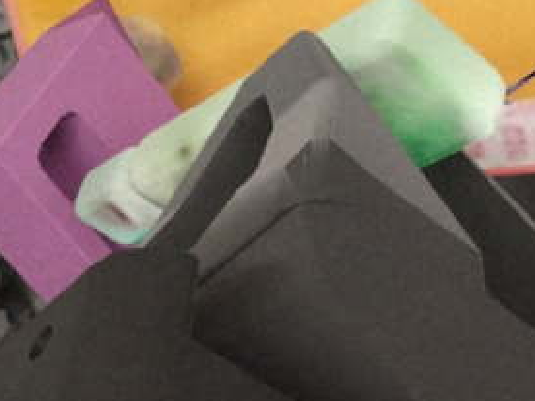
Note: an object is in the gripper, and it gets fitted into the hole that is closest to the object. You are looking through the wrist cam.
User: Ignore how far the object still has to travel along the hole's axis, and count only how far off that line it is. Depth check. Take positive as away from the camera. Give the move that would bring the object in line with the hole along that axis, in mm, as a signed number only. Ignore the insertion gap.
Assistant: +1
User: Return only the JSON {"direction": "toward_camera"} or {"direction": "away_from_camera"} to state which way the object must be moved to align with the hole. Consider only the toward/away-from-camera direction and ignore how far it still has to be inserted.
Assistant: {"direction": "away_from_camera"}
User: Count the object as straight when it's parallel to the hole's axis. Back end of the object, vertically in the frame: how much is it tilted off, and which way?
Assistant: 10°, up
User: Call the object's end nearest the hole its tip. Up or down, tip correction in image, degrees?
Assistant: Up 10°
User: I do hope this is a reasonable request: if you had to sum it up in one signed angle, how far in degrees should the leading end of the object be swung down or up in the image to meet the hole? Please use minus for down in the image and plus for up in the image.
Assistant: +10°
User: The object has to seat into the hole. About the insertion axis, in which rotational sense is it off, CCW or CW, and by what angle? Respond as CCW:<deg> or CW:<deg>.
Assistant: CCW:9
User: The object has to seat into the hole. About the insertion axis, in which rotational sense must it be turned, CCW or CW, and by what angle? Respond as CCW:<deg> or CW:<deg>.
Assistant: CW:9
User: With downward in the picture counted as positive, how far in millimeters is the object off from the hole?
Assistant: +9 mm
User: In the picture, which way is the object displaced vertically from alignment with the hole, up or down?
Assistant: Down
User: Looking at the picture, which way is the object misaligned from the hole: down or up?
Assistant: Down
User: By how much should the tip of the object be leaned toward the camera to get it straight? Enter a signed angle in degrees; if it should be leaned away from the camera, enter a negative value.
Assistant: 6°
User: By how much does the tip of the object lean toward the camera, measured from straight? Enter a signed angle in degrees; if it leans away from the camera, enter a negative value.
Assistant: -6°
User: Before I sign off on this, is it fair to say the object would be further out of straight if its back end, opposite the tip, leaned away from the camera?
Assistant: No
